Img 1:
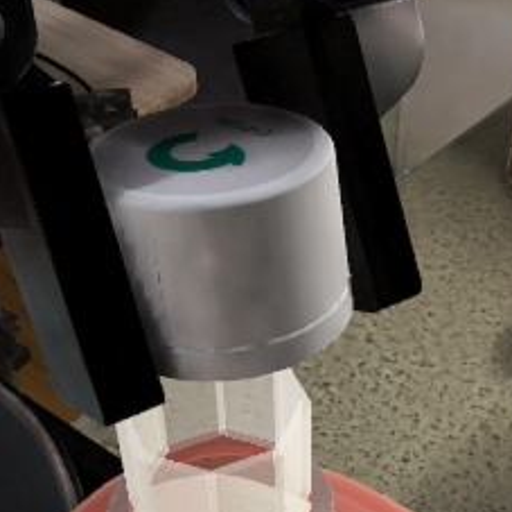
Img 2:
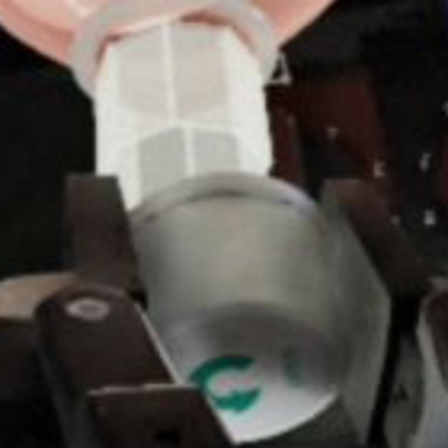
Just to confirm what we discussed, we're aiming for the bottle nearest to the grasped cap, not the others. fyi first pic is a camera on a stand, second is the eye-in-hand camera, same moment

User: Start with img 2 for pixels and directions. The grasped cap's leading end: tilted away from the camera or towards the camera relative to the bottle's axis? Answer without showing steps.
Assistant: Away
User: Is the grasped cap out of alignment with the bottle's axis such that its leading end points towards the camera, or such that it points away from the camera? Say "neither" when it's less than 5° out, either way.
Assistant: Away
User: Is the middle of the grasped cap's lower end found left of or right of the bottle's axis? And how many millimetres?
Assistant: Right, 4.3 mm
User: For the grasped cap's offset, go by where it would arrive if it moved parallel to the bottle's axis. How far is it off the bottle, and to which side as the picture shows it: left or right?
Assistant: 4.3 mm to the right
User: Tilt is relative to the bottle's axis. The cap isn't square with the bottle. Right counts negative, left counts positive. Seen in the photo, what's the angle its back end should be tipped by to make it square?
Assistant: 2.9°
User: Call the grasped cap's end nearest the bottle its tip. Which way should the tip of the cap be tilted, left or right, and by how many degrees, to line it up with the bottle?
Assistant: Right, 2.9 degrees
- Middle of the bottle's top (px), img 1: (212, 404)
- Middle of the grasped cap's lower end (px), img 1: (230, 313)
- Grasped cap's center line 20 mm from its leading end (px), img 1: (208, 171)
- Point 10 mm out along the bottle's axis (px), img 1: (208, 351)
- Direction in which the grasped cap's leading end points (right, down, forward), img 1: [0.01, 0.83, 0.56]
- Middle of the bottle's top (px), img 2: (183, 174)
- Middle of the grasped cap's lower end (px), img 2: (220, 250)
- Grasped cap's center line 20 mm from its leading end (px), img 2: (237, 361)
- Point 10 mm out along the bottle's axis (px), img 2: (188, 231)
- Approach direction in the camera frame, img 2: [0.01, -0.83, 0.55]
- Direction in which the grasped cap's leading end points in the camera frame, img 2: [0.00, -0.70, 0.71]
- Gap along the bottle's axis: 13.8 mm
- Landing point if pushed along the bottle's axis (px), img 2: (212, 170)
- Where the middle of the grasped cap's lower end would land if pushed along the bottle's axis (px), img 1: (234, 387)
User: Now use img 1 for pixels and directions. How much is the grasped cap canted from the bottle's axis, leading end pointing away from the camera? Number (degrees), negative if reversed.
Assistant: -11.2
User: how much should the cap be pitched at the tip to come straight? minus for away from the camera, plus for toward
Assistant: -11.2°
